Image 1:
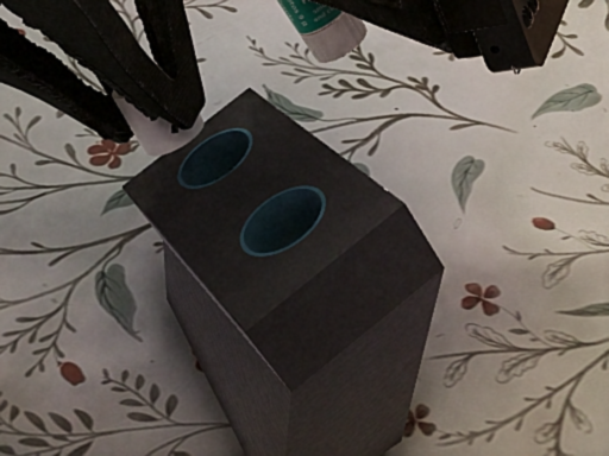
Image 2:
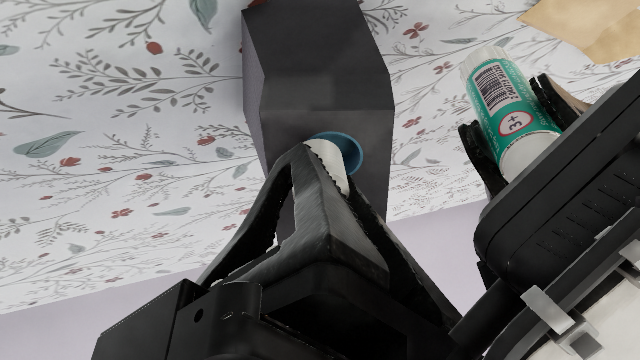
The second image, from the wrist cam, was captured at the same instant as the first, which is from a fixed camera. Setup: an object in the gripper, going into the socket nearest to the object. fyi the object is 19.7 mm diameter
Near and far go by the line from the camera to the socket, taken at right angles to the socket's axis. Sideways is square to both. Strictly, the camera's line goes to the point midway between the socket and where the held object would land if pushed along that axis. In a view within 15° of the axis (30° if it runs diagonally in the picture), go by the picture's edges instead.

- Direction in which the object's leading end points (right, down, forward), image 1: [0.42, 0.78, 0.46]
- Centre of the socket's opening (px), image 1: [214, 157]
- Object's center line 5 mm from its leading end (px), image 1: [166, 123]
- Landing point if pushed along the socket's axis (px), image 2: [316, 143]
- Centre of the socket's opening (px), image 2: [331, 156]
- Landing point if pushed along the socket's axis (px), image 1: [192, 161]

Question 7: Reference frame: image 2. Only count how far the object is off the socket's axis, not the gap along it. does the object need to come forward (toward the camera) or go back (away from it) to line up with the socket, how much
back, 6.7 mm
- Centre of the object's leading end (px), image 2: [316, 160]
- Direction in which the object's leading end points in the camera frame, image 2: [-0.09, -0.61, 0.79]
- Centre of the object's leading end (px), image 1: [174, 136]
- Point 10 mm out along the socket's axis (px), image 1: [197, 133]

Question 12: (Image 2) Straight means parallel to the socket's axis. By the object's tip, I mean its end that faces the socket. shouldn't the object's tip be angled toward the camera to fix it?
yes

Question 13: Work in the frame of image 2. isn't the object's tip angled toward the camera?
no

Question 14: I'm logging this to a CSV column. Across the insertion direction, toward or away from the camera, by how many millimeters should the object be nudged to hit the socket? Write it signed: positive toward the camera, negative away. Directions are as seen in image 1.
6.5

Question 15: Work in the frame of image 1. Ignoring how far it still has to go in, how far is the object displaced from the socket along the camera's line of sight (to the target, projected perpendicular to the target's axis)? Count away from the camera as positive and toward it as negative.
+6.5 mm
